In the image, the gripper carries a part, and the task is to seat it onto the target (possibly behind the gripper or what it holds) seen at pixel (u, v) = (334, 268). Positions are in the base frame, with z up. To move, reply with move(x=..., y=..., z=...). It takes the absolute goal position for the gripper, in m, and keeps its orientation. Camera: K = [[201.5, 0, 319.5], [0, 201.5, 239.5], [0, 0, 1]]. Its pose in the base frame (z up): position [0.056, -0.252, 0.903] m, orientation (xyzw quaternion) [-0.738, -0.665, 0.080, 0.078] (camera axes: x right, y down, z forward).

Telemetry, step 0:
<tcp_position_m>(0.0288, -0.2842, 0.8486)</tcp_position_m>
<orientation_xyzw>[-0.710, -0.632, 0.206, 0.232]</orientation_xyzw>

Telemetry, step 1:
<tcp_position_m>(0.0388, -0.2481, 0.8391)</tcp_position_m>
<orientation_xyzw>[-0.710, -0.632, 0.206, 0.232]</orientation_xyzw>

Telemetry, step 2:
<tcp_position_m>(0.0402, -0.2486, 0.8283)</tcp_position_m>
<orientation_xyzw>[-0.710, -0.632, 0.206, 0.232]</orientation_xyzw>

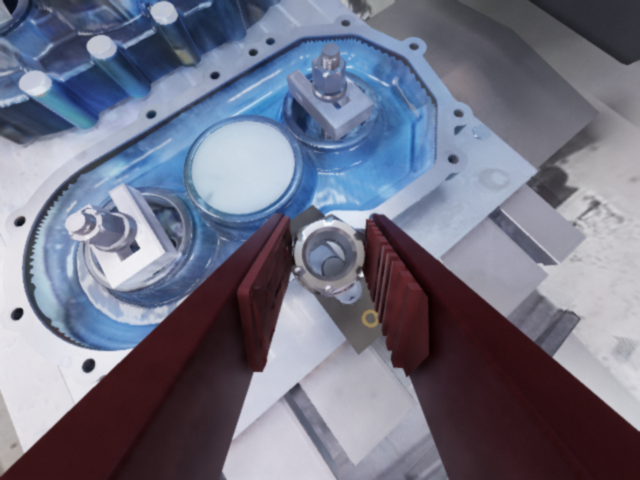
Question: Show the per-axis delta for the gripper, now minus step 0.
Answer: (0.0114, 0.0356, -0.0203)
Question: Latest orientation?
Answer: [-0.710, -0.632, 0.206, 0.232]
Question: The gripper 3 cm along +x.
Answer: move(x=0.0702, y=-0.2486, z=0.8283)
